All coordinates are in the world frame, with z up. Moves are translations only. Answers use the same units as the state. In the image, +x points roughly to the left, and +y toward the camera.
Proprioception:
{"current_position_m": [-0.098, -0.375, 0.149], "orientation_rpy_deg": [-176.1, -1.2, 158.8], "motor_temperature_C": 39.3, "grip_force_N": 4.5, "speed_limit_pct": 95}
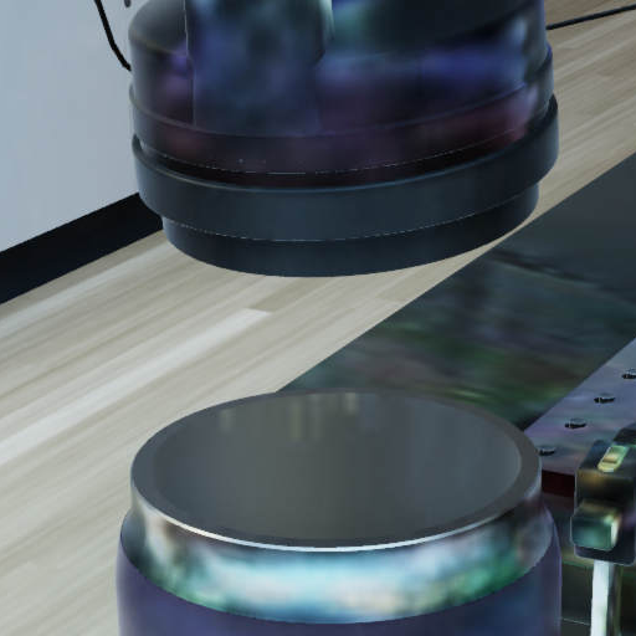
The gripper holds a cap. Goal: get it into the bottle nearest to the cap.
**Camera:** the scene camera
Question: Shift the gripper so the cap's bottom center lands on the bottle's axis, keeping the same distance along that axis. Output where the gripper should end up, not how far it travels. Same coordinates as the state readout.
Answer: [-0.095, -0.363, 0.149]
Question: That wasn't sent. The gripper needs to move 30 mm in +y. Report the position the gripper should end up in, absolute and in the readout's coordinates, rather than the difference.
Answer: [-0.098, -0.345, 0.149]
